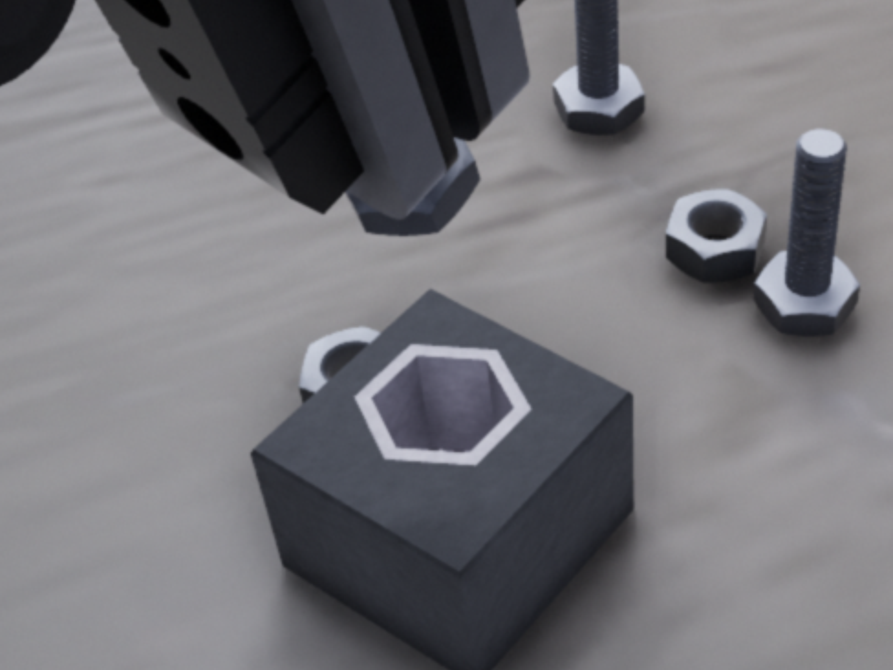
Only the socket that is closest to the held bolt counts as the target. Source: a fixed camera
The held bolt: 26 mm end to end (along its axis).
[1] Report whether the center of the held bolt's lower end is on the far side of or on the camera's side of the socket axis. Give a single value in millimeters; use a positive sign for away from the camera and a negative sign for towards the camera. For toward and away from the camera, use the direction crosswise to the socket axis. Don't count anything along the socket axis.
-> +0.4

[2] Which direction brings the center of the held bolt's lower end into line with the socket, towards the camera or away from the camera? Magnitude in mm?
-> Towards, 0.4 mm

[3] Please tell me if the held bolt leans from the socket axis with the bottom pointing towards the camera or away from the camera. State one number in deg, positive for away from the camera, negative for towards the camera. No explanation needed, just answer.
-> +13

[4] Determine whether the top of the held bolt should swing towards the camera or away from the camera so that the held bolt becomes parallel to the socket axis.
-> Away

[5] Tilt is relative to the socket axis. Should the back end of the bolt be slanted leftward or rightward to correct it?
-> It should be slanted rightward.
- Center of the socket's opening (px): (442, 402)
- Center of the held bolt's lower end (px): (410, 183)
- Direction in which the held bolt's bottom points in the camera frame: [0.09, 0.42, 0.90]
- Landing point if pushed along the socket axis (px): (441, 400)
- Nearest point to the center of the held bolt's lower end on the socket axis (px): (411, 185)
